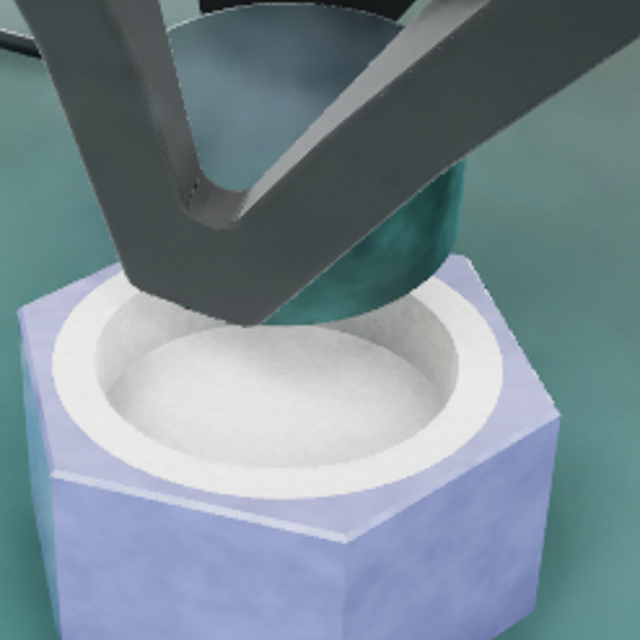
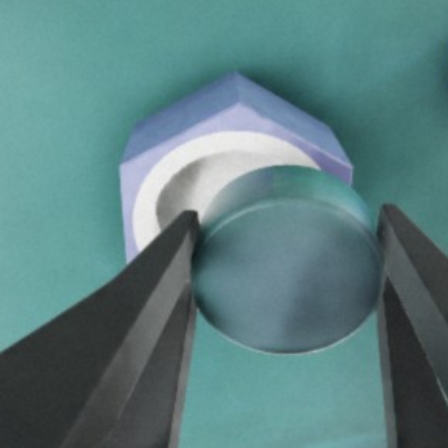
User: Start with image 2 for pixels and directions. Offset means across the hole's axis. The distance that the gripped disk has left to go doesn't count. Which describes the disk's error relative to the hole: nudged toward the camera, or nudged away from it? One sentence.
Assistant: It's nudged toward the camera.

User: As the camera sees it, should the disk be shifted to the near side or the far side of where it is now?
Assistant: the far side

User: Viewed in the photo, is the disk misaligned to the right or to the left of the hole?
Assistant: Right

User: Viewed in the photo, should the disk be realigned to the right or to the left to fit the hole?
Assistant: Left

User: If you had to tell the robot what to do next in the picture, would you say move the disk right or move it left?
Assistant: I'd say move it left.

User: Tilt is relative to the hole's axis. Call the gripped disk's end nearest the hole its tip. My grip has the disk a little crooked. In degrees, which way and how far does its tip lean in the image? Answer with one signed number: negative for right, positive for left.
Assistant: -7°
